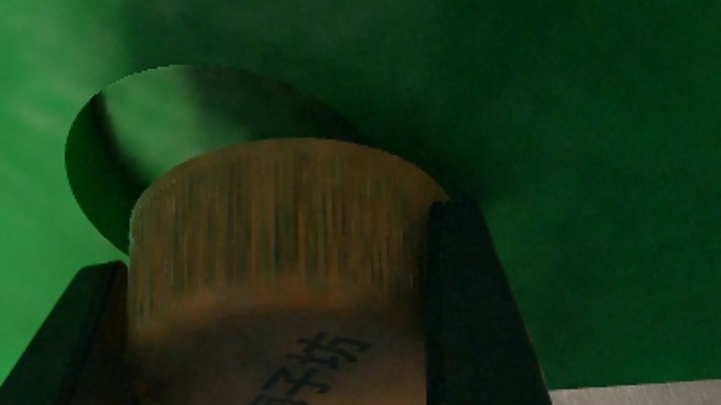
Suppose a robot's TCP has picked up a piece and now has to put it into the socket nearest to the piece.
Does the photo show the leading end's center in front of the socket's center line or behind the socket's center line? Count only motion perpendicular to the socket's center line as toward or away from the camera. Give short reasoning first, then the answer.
Leading end at x=291, y=230, socket at x=225, y=191
Gap along the axis ≈ 5.2 mm
Pushed straight in, it lands at x=300, y=190
Its miss has a component of 19.6 px toward the viewer
Scale that way ≈ 6.98 px/mm
Offset = 19.6 / 6.98 = 2.8 mm
Answer: in front

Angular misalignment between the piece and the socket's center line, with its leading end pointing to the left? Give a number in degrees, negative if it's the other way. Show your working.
Leading end at x=291, y=230
10 mm back along its center line: x=293, y=326
If it were straight, that would be at x=273, y=314
The difference has a component of 23.5 px to the right
At about 11.29 px/mm, that's 23.5 / 11.29 = 2.1 mm
Its rear end leans asin(2.1 / 10) = 12° that way, so its leading end points to the left
Answer: 12

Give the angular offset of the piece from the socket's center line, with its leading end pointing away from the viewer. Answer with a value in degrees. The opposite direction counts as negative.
-8
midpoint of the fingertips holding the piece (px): x=295, y=290
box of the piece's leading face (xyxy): [130, 136, 453, 306]
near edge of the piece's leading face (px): x=325, y=137
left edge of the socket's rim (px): x=64, y=151
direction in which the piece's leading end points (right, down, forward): [0.00, -0.85, 0.52]
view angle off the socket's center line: 48°
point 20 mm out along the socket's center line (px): x=180, y=355
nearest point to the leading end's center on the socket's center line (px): x=214, y=231
